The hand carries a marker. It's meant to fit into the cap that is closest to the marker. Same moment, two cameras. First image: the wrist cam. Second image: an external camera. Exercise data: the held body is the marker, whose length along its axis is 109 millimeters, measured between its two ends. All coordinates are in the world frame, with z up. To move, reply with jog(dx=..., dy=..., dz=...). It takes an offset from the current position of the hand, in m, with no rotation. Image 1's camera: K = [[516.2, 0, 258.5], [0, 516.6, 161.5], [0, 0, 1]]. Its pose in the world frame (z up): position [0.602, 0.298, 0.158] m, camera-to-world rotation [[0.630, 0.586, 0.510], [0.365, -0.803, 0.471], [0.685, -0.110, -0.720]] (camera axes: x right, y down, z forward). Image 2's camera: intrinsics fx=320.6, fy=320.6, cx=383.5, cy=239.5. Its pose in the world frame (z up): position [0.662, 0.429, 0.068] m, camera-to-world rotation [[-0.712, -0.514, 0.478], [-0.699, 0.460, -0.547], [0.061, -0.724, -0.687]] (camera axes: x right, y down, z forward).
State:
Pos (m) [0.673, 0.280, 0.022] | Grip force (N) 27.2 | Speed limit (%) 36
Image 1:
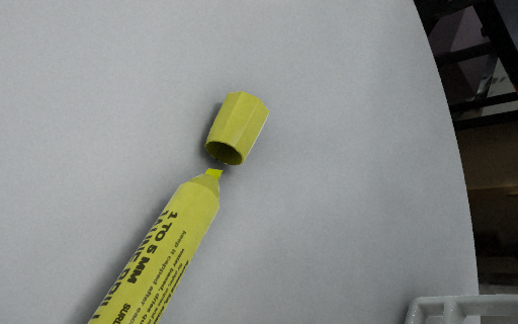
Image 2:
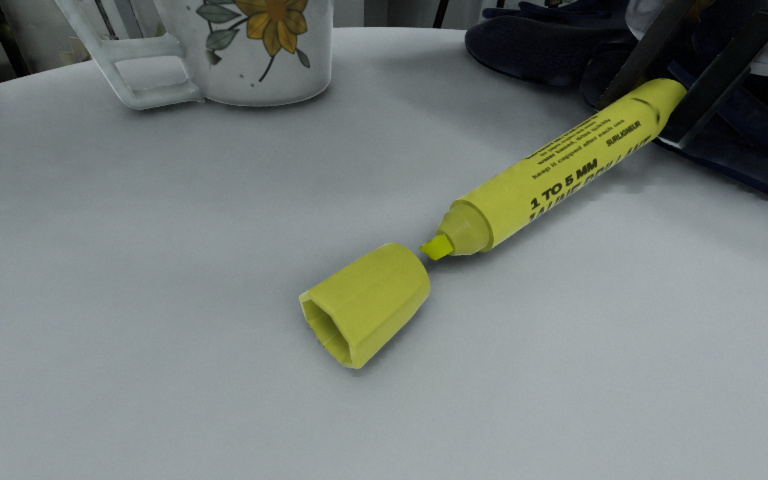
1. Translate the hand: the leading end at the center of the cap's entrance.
jog(dx=0.000, dy=0.007, dz=-0.001)
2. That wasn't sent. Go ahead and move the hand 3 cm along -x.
jog(dx=-0.030, dy=0.000, dz=0.000)
